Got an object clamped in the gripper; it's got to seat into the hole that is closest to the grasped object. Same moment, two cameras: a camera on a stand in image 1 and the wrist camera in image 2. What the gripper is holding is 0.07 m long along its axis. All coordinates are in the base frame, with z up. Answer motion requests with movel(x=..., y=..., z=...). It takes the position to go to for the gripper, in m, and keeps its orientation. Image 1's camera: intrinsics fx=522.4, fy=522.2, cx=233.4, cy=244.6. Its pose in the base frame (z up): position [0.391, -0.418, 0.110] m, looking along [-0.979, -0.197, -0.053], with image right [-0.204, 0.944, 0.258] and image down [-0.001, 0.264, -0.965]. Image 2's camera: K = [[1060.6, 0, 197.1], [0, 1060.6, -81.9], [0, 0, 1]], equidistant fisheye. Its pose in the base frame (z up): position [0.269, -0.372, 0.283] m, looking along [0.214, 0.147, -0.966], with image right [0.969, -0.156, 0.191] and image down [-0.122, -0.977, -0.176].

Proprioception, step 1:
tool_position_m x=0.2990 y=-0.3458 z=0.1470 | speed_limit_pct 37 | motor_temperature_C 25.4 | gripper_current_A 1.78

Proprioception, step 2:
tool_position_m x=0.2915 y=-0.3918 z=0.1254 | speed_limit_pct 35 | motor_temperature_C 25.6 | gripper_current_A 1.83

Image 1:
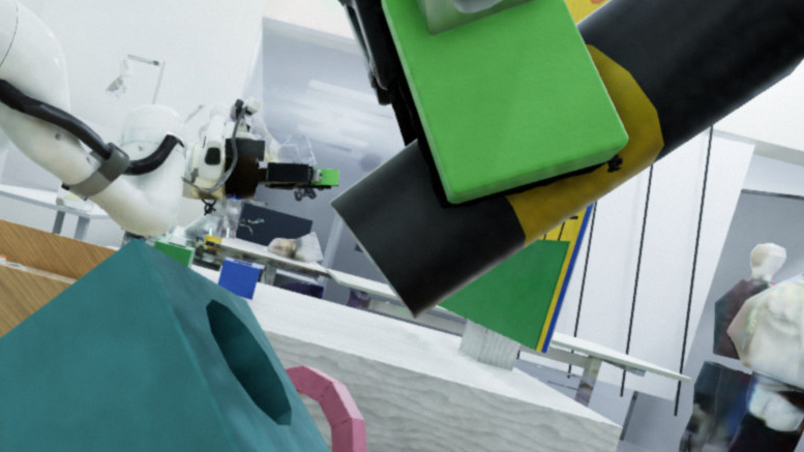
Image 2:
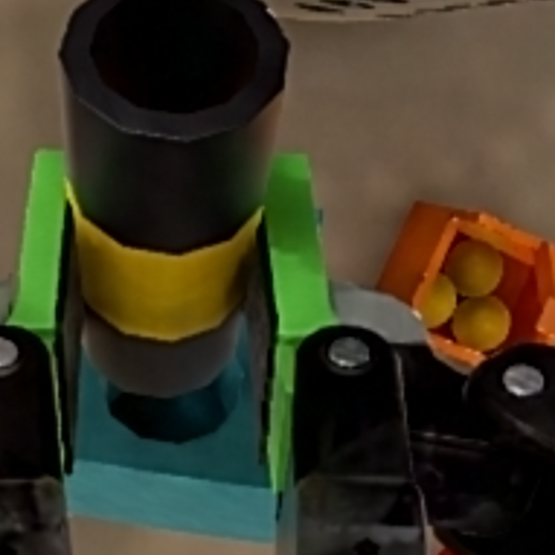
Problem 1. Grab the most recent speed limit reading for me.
35%
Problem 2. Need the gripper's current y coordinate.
-0.3918 m
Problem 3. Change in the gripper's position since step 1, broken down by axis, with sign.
x=-0.0075 y=-0.0460 z=-0.0216
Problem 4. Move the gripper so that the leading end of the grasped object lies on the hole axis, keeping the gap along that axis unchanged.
movel(x=0.2951, y=-0.3895, z=0.1235)
